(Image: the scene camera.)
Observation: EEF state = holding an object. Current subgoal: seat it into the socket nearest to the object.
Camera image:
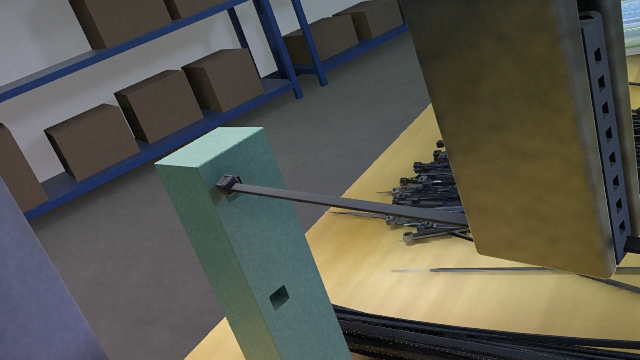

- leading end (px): (222, 184)
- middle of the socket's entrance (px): (233, 189)
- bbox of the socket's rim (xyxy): [221, 175, 245, 203]
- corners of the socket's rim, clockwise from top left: (221, 186), (238, 175), (245, 192), (228, 203)
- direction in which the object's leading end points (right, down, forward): [-0.67, -0.07, 0.74]
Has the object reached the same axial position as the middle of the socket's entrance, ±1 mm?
yes
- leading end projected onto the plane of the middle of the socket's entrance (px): (221, 184)
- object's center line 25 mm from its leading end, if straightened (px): (275, 190)
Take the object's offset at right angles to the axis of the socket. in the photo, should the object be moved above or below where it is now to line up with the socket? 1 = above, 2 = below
2
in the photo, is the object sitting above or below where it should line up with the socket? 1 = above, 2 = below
1
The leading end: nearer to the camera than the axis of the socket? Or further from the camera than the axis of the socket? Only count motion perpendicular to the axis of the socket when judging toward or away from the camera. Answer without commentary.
nearer
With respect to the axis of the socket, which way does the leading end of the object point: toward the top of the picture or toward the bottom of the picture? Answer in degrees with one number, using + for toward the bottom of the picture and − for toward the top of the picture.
-1
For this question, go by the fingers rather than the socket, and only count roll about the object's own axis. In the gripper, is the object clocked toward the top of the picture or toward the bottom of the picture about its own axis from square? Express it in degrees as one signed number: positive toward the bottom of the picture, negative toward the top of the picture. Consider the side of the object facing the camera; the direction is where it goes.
16
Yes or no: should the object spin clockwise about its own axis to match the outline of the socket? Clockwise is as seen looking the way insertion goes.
yes
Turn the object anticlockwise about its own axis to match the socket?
no
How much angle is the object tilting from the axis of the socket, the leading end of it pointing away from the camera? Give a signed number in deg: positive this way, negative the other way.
1
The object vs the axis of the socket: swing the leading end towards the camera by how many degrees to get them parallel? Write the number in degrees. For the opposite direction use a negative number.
1
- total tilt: 1°
